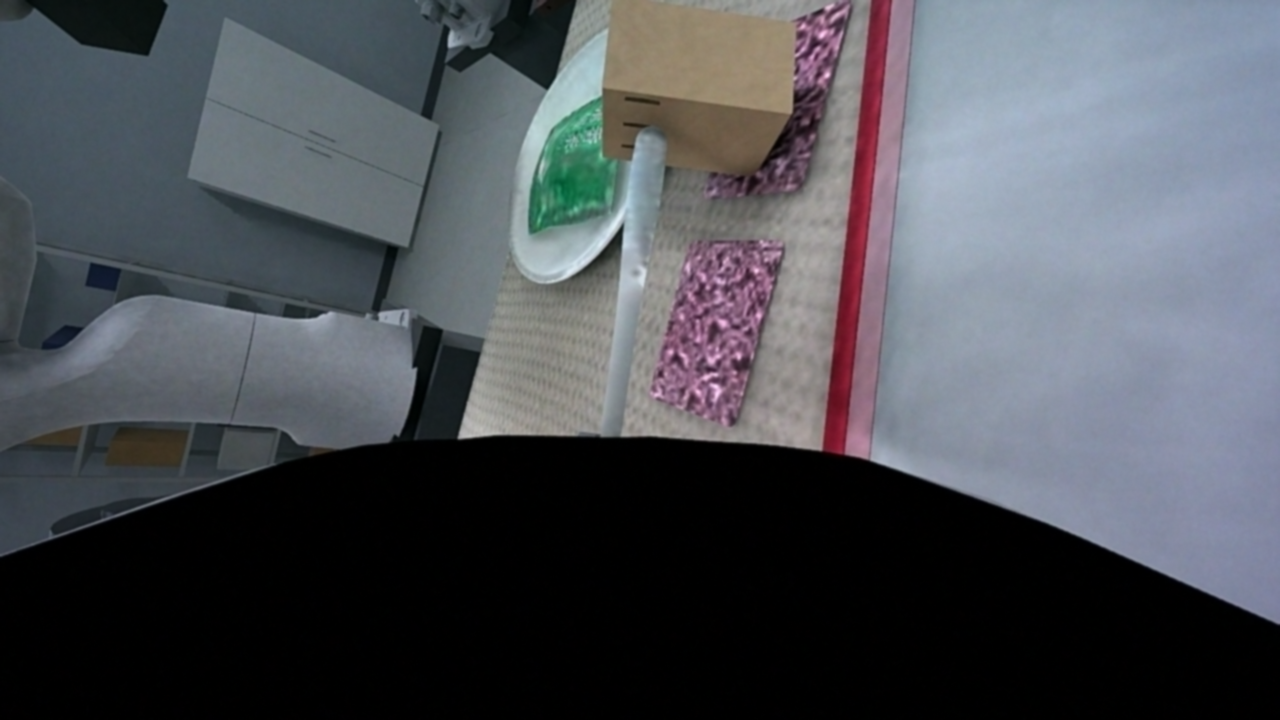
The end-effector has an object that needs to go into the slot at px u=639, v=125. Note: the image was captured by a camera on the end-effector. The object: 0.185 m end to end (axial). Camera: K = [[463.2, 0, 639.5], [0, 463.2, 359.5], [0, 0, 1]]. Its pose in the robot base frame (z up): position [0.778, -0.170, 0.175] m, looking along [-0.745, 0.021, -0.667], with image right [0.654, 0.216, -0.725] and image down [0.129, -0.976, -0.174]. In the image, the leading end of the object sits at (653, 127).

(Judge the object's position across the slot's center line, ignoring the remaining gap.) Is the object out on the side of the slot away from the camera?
No
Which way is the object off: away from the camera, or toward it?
toward
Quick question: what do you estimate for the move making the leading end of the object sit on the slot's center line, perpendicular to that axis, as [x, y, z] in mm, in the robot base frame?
[-9.8, -1.8, -0.8]
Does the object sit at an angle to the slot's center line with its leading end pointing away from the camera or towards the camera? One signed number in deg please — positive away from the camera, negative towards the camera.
10
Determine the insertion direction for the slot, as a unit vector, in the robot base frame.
[-0.18, 0.98, 0.00]
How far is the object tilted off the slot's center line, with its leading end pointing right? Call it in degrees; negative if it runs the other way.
2
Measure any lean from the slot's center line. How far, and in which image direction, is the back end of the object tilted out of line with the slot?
2° to the left
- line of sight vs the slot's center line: 54°
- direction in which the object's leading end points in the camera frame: [0.12, -0.94, 0.33]
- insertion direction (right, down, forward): [0.09, -0.98, 0.16]
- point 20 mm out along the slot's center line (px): (635, 169)
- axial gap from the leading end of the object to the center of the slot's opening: 5.7 mm
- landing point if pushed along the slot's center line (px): (654, 114)
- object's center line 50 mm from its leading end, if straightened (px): (642, 244)
